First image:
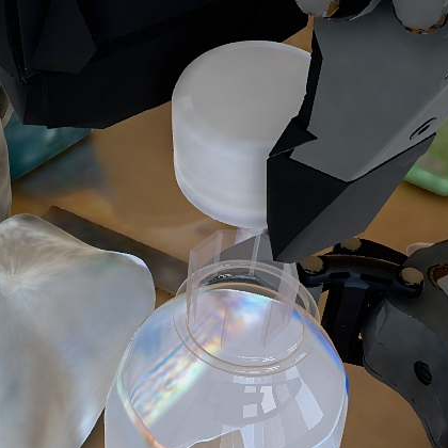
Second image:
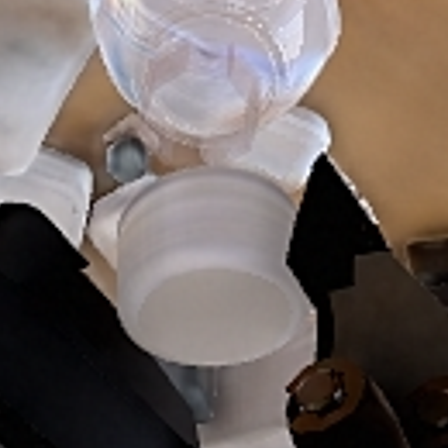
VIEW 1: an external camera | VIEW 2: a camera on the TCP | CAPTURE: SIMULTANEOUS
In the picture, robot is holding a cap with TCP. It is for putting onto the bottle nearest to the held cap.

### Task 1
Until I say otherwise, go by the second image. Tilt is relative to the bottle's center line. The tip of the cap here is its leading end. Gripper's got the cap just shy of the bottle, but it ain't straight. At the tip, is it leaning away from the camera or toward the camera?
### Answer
Toward

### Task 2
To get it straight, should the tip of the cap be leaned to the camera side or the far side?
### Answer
Lean it 8° to the far side.

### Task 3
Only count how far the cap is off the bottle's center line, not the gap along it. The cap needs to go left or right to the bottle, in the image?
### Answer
Left

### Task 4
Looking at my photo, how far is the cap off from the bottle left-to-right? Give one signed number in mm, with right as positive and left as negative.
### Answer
+3.9 mm

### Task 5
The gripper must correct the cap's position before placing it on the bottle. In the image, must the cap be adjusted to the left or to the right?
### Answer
To the left

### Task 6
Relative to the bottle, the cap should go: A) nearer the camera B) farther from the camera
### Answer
A

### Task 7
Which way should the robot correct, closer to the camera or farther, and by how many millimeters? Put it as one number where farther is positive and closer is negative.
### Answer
-2.1 mm

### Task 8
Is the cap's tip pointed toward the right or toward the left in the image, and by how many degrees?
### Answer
Toward the left, 6°

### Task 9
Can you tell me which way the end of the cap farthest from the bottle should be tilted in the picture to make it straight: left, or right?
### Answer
Left

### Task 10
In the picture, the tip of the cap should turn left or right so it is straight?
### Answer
right
